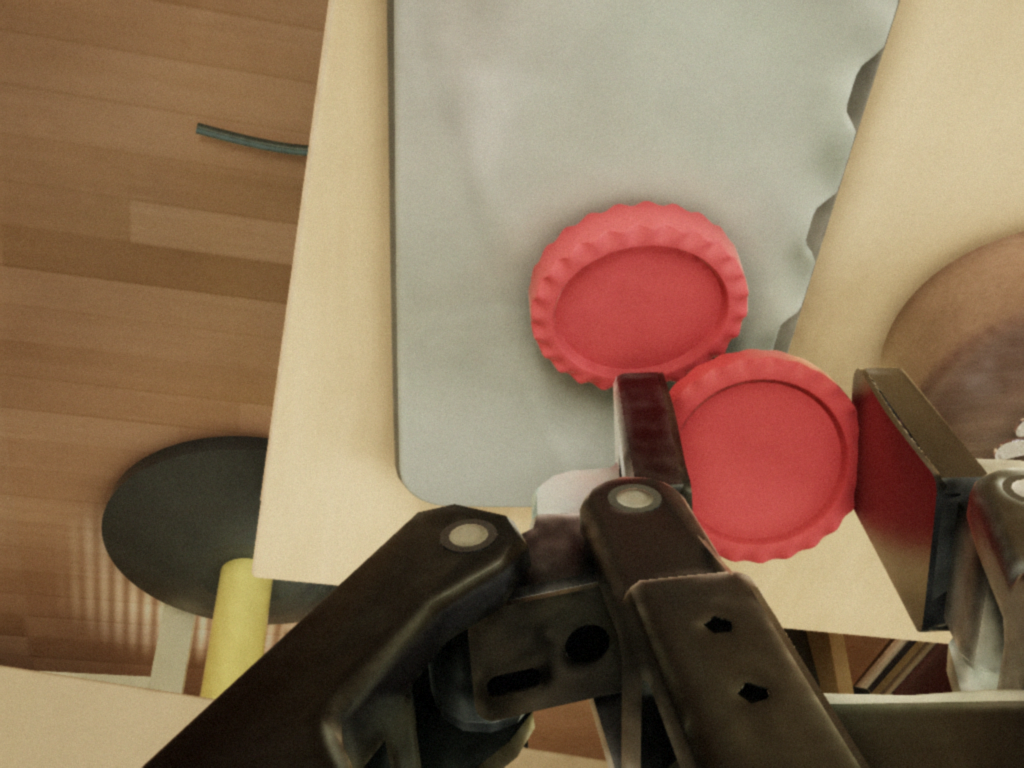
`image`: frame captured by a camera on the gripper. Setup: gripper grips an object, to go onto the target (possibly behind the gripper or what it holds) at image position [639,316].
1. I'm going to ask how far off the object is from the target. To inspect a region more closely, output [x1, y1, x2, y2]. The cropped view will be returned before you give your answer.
[450, 140, 1020, 710]
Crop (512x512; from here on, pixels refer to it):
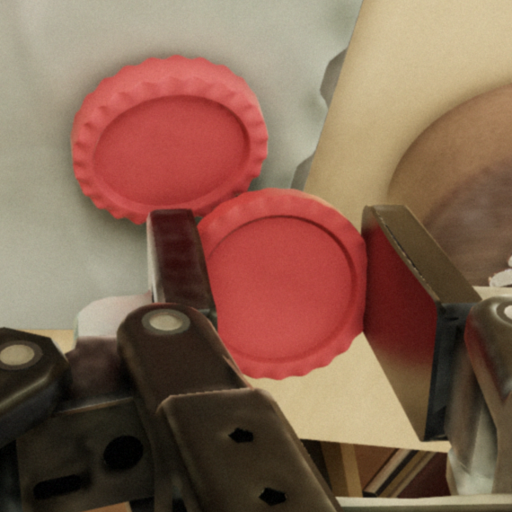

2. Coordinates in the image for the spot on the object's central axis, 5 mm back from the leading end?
x=276, y=288

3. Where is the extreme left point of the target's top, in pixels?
x=75, y=181

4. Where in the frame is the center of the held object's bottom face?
x=270, y=278

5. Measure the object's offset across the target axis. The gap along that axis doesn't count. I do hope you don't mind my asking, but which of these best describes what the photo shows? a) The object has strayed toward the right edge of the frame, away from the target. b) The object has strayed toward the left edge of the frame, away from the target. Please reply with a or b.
a

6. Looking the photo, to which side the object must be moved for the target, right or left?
Left

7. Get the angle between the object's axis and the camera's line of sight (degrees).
22°

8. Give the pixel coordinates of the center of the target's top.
x=170, y=158

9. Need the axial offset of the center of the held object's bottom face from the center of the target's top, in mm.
10 mm

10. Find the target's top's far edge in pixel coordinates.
x=188, y=224

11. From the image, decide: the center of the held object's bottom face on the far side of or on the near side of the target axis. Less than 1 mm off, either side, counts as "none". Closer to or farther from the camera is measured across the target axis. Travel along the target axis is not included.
Far side

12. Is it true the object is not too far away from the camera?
No

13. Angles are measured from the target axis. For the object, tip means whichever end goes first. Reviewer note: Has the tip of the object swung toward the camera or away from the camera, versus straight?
The tip has swung 29° away from the camera.

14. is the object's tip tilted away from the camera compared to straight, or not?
yes

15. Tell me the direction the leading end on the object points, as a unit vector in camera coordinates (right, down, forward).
[0.03, -0.27, 0.96]
